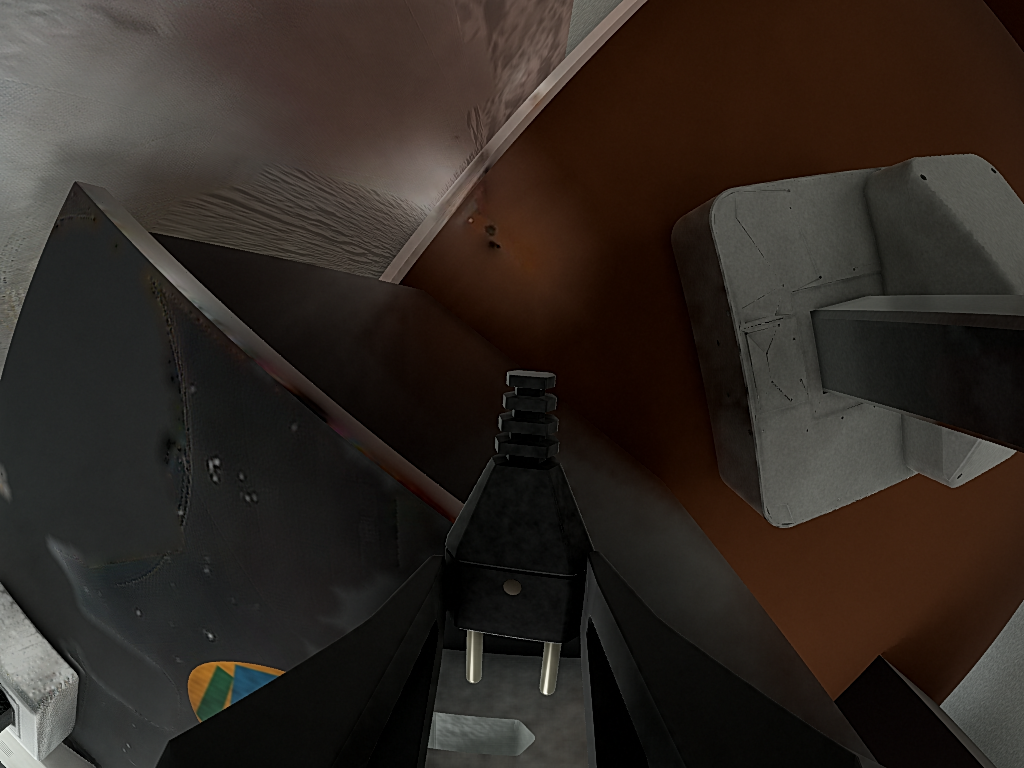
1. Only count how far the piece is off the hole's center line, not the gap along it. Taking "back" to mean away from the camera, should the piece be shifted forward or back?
back
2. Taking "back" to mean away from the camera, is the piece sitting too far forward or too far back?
too far forward
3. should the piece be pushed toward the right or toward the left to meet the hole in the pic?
toward the left
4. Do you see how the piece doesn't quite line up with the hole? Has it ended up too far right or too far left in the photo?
It's ended up too far right.
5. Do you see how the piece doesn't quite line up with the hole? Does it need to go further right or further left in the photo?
It needs to go further left.
